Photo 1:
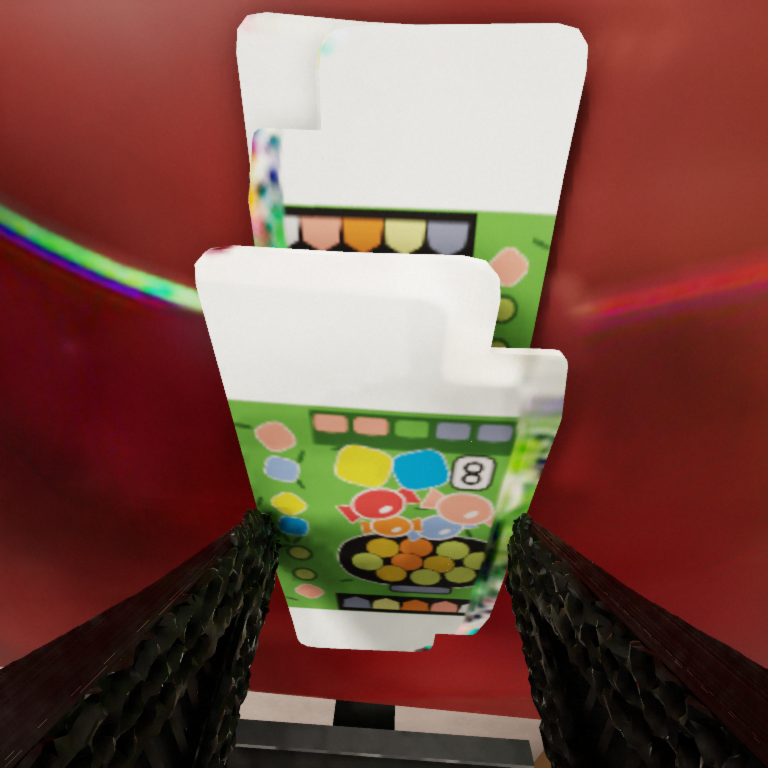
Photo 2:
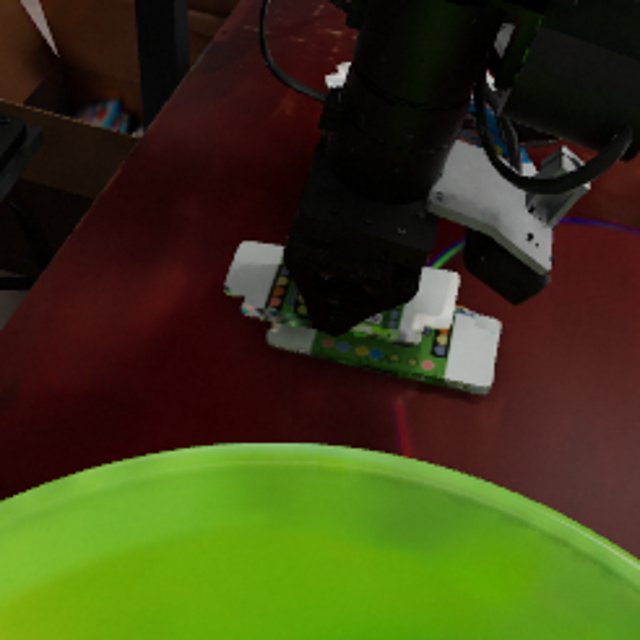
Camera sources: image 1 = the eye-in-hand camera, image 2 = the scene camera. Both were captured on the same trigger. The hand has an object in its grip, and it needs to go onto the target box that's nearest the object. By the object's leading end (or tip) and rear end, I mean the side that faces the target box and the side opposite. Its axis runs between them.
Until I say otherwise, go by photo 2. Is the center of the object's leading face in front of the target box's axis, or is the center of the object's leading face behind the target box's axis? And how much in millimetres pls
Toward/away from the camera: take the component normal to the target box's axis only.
1.4 mm behind
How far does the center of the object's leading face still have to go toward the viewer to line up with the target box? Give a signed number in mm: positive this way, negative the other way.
+1.4
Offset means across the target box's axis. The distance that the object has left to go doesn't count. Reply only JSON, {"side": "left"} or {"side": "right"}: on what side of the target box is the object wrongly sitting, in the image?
{"side": "left"}
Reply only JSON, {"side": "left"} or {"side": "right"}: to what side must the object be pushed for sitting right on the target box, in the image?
{"side": "right"}
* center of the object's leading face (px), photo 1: (389, 527)
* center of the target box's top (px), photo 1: (395, 382)
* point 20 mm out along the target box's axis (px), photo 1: (392, 432)
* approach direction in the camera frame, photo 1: [0.05, -0.51, 0.86]
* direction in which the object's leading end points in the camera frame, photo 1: [0.04, -0.58, 0.82]
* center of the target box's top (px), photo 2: (385, 326)
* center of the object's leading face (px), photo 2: (339, 293)
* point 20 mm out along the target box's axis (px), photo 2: (390, 303)
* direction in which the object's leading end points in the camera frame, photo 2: [-0.02, 0.65, 0.76]
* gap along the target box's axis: 18.9 mm
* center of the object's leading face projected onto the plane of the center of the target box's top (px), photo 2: (336, 315)
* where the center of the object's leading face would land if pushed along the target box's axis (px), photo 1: (391, 472)
